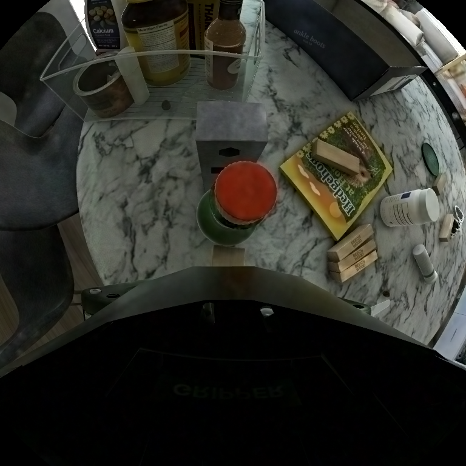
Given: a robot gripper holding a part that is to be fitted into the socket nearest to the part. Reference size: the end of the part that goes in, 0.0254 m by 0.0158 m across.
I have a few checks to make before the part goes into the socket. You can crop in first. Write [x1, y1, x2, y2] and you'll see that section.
[110, 110, 280, 280]
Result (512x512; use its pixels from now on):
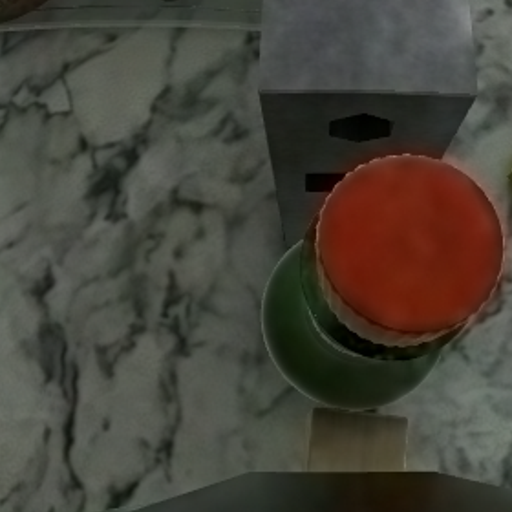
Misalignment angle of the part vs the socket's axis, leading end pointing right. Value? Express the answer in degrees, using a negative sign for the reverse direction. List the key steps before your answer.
Leading end at (356, 414)
10 mm back along its center line: (353, 452)
If it were straight, that would be at (357, 452)
The difference has a component of 4.1 px left
At about 3.78 px/mm, that's 4.1 / 3.78 = 1.1 mm
Its rear end leans asin(1.1 / 10) = 6° that way, so its leading end points right
So: +6
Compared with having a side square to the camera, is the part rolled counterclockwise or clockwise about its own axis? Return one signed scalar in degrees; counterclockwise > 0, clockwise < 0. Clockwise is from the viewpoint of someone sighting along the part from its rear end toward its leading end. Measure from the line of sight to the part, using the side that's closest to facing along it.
-11
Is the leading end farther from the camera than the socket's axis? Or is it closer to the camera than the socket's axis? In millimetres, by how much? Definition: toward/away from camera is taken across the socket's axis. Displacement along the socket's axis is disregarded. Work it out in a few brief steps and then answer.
Leading end at (356, 414), socket at (350, 182)
Gap along the axis ≈ 65.3 mm
Pushed straight in, it lands at (350, 177)
Its miss has a component of 5.3 px closer to the camera
Scale that way ≈ 1.16 px/mm
Offset = 5.3 / 1.16 = 4.6 mm
So: Closer, 4.6 mm
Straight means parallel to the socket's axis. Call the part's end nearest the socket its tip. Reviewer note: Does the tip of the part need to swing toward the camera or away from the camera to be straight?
The tip needs to swing 10° toward the camera.
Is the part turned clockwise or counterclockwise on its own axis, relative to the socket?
Clockwise
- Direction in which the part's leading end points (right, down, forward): [0.08, -0.98, 0.21]
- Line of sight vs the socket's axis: 71 deg
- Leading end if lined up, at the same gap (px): (355, 414)
